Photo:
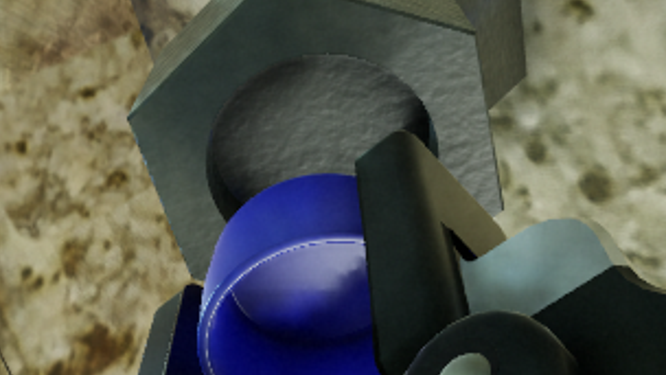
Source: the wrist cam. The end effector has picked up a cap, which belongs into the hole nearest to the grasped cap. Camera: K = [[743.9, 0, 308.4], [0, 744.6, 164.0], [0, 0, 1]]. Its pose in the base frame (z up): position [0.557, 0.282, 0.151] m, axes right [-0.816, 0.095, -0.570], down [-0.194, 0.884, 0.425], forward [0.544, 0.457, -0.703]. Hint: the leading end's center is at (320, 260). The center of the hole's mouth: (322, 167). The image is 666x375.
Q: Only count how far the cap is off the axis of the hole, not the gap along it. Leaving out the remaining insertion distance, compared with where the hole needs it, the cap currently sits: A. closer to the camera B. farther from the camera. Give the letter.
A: B
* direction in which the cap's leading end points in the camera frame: [-0.07, -0.51, 0.85]
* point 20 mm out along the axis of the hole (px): (327, 241)
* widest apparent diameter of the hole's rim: 233 px
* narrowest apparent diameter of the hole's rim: 210 px

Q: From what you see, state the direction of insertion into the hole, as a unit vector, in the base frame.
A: [0.58, 0.00, -0.81]

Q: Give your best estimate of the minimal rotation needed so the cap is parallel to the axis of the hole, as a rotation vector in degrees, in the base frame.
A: [3, 3, 2]

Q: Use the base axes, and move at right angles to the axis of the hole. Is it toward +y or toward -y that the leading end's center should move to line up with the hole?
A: -y
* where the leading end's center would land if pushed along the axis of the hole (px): (317, 188)

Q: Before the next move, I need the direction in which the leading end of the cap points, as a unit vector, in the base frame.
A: [0.62, -0.07, -0.78]
